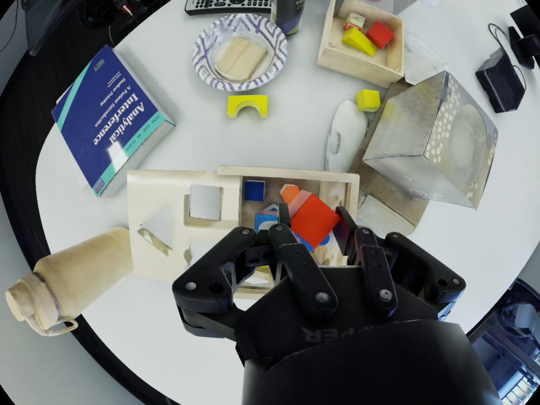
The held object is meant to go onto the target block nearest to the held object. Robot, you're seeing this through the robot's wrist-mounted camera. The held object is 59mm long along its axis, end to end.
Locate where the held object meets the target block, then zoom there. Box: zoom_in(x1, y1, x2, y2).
zoom_in(250, 140, 350, 240)
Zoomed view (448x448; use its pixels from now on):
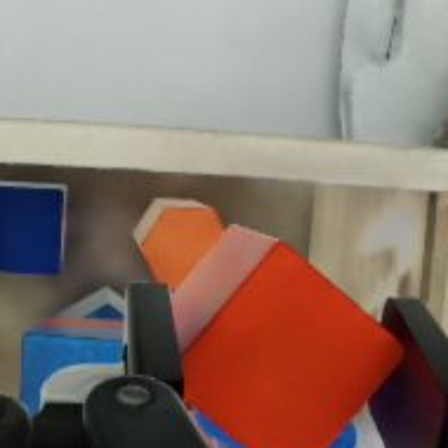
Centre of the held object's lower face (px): (240, 315)
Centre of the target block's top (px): (187, 249)
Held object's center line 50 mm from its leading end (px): (283, 355)
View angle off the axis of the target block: 8°
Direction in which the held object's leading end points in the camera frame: [0.00, -0.10, 0.99]
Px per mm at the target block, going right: 3.4
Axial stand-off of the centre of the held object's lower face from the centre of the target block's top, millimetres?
Hard to tell from nearly end-on: roughly 51 to 81 mm. A look from the side would settle it.
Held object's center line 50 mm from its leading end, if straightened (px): (284, 364)
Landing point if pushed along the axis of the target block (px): (200, 271)
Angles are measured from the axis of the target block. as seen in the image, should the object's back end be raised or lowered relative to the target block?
it should be lowered.
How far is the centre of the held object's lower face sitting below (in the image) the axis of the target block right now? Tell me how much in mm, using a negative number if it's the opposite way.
7
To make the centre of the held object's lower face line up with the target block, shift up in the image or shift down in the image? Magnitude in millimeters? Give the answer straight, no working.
Up, 7 mm
